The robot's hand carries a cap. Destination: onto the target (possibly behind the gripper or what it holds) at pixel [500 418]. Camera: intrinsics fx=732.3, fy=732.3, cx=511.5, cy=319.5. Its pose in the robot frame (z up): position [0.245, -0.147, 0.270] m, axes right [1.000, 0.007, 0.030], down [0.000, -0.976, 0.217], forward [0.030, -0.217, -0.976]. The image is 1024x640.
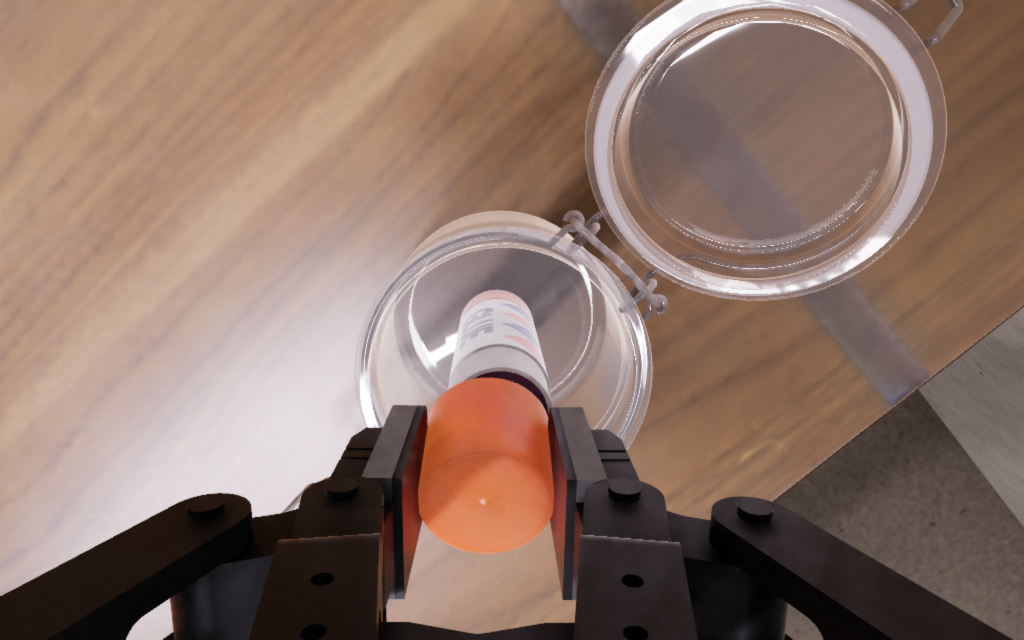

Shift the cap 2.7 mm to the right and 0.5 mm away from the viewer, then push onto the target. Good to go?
Not yet. Tilt the cap's back end 15° toward the viewer, pivoting on its leading end. Then make that move, and slide it straight on.
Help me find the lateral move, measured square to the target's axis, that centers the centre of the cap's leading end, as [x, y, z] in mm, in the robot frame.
[2.7, -0.5, 0.0]
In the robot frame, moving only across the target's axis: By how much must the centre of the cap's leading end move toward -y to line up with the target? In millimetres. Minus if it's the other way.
0.5
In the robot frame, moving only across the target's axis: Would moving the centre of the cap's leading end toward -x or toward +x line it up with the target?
+x
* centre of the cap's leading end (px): (488, 429)
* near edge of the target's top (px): (499, 366)
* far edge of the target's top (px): (500, 469)
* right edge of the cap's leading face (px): (549, 428)
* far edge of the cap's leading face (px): (489, 477)
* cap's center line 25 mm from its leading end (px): (485, 506)
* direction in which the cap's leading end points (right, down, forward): [-0.01, -0.46, 0.89]
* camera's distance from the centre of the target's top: 17.2 cm
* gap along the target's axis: 7.7 mm
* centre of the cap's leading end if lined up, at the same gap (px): (500, 431)
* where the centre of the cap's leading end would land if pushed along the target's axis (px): (488, 416)
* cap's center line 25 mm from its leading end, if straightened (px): (488, 476)
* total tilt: 15°
